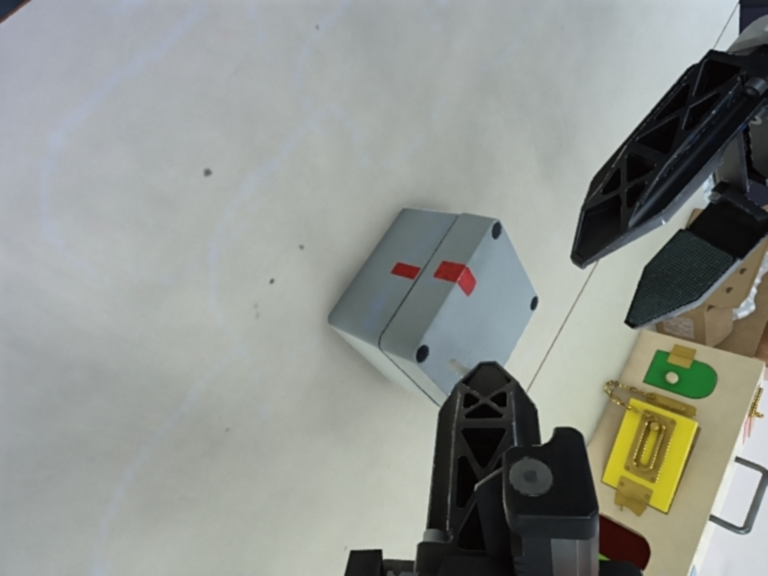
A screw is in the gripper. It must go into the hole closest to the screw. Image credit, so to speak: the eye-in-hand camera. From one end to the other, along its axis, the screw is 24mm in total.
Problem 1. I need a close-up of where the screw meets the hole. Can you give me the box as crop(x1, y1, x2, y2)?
crop(370, 290, 490, 410)
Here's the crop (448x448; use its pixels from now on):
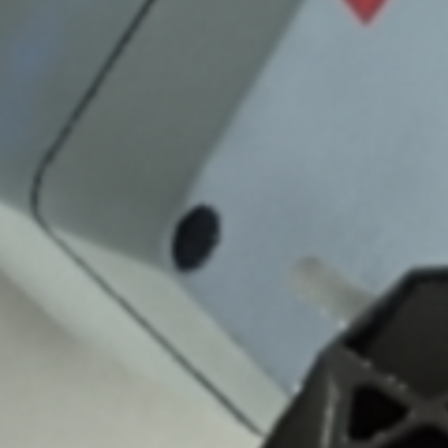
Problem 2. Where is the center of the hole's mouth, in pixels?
(197, 238)
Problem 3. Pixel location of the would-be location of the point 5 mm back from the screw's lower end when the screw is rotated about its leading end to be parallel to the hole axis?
(340, 289)
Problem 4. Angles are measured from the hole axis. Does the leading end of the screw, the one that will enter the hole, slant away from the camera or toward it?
away
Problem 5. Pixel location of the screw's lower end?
(300, 272)
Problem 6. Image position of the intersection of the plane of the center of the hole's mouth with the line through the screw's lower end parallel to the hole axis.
(152, 210)
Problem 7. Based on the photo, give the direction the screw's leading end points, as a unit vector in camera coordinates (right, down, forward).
[-0.54, -0.31, 0.78]
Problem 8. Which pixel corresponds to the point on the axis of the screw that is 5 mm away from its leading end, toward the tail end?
(333, 294)
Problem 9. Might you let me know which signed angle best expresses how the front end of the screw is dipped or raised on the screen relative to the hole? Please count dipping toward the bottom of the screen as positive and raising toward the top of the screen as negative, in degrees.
-8°
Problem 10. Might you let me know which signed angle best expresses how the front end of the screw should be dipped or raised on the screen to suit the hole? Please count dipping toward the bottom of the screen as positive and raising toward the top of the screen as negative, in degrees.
+8°
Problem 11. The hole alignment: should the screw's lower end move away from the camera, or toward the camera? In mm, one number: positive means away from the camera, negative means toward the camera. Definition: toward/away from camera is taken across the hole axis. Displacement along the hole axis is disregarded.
9.6
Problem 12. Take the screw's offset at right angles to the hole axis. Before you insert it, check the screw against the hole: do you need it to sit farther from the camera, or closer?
Farther
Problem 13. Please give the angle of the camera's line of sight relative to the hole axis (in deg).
54°
